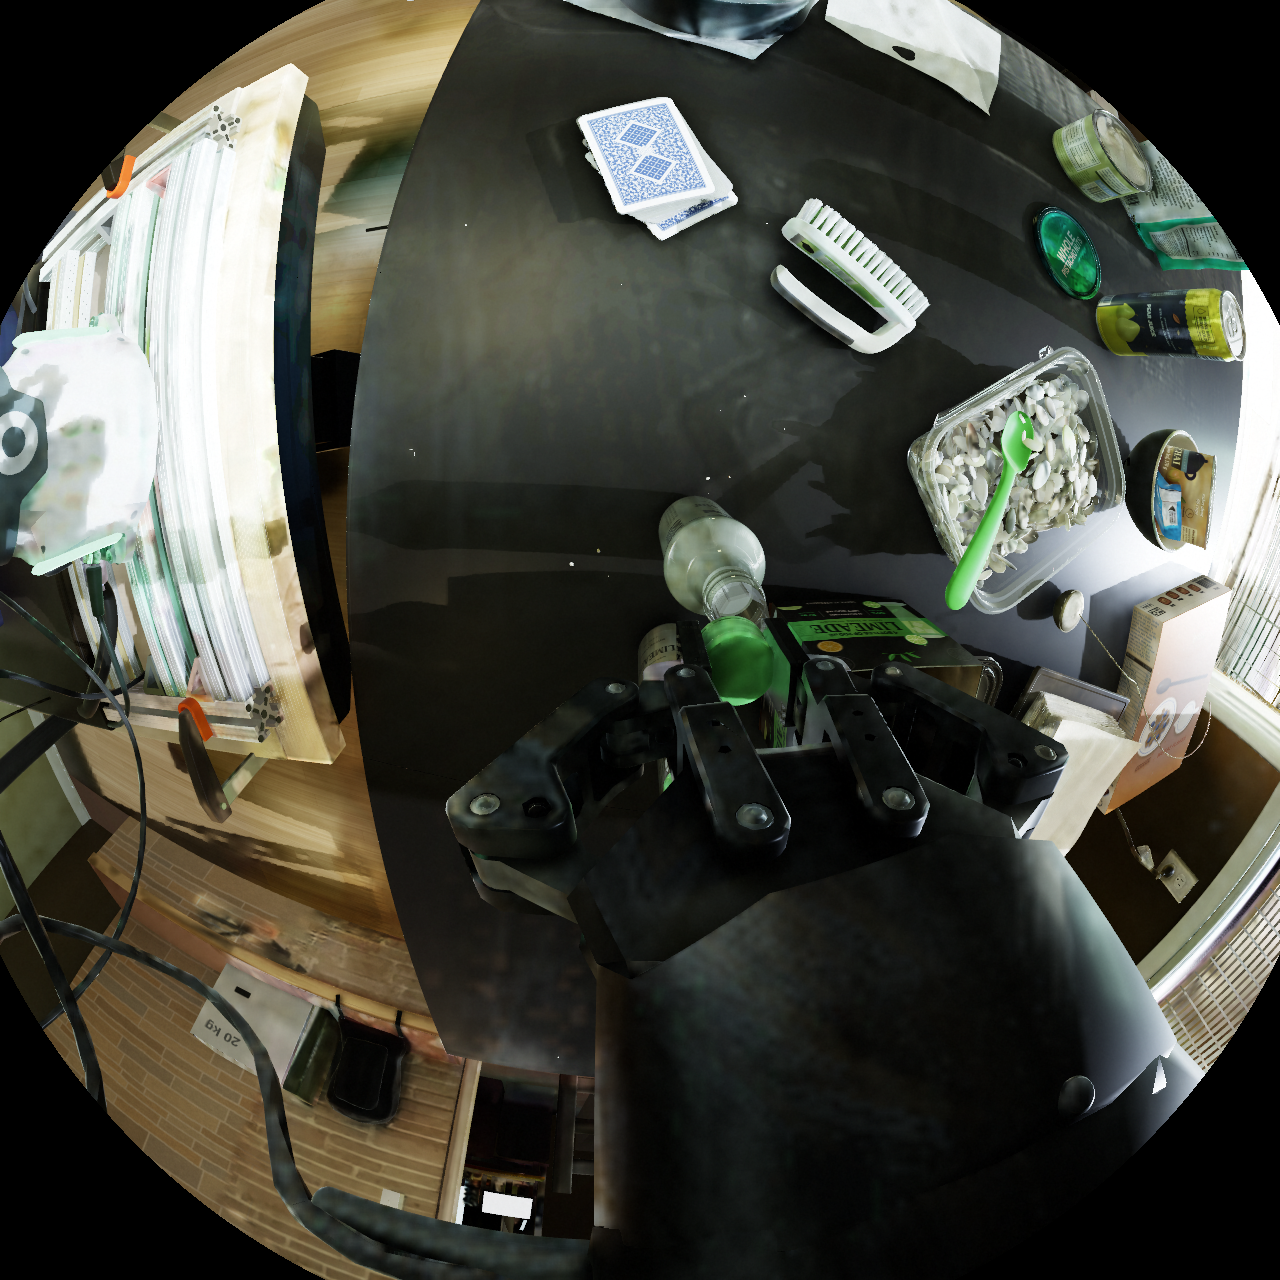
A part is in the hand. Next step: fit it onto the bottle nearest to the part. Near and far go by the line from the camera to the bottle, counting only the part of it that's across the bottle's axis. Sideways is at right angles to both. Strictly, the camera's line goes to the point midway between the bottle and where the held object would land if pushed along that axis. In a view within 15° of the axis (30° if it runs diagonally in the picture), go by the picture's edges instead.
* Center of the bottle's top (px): (743, 619)
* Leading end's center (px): (729, 649)
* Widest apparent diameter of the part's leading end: 72 px
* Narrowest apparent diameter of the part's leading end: 64 px
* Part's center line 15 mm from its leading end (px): (737, 669)
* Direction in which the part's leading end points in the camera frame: [-0.01, -0.41, 0.91]
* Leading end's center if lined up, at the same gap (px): (749, 630)
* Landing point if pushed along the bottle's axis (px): (724, 636)
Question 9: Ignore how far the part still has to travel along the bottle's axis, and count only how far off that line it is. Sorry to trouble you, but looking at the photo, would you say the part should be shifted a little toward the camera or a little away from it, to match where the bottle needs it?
toward
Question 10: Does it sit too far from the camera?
Yes.
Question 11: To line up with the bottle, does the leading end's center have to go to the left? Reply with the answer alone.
No
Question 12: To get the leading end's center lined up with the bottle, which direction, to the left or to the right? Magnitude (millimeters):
Right, 9 mm
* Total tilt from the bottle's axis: 0°
